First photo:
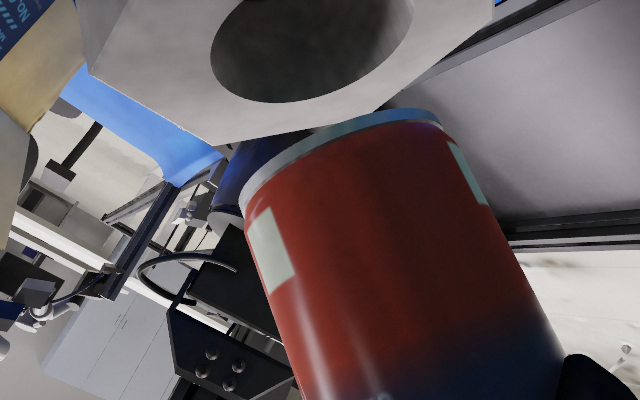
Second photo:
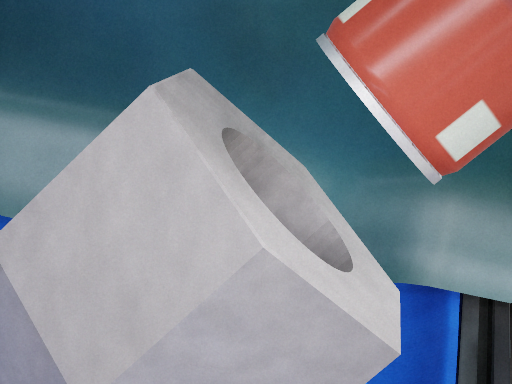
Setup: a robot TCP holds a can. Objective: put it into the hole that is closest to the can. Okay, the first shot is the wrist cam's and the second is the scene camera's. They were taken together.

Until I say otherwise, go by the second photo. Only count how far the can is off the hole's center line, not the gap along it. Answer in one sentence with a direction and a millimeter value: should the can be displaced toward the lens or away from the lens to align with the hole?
It should be displaced 3 mm away from the lens.
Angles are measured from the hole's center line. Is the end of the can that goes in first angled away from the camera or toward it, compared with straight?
toward
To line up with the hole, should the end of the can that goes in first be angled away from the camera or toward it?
away
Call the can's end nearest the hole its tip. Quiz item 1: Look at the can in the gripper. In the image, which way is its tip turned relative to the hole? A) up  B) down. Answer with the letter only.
A
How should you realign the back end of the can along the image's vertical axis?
Tilt it up
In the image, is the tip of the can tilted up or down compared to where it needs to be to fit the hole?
up
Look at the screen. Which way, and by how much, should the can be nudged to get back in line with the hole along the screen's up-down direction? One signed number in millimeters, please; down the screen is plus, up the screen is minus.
+2 mm
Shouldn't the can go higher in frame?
No
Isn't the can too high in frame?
Yes
